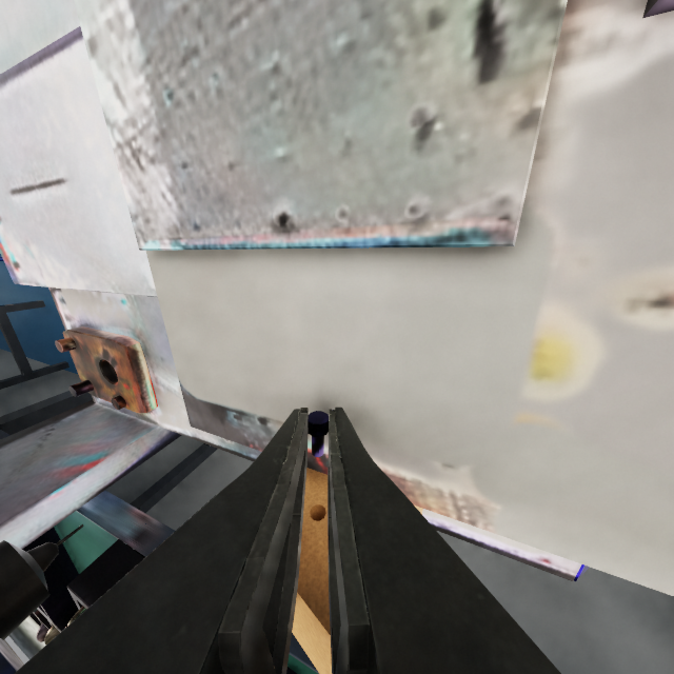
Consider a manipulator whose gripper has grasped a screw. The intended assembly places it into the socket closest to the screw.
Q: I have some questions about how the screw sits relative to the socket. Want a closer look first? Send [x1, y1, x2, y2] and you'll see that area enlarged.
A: [260, 410, 410, 560]
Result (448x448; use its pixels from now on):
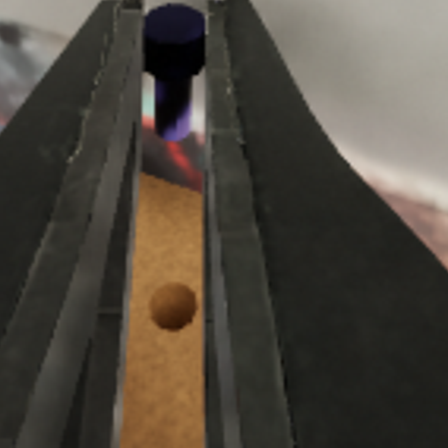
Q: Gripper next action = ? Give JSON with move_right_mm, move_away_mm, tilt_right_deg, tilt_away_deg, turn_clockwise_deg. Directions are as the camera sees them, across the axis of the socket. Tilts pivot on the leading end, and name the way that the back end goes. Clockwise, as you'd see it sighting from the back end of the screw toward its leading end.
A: {"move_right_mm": -0.1, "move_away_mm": -3.7, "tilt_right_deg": 0, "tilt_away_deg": -3, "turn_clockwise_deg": 0}
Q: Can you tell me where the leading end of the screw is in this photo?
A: (173, 130)
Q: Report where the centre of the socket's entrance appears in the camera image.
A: (173, 306)
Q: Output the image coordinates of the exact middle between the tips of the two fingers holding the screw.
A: (175, 34)
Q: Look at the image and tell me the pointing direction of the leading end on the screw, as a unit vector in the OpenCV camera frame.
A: [-0.03, 0.95, 0.30]
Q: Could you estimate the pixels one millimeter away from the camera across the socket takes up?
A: 7.0
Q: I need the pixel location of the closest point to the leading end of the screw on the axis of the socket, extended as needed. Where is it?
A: (172, 152)
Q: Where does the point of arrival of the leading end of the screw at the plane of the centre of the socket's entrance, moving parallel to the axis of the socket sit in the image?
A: (173, 280)
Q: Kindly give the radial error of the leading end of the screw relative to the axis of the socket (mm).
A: 3.7 mm
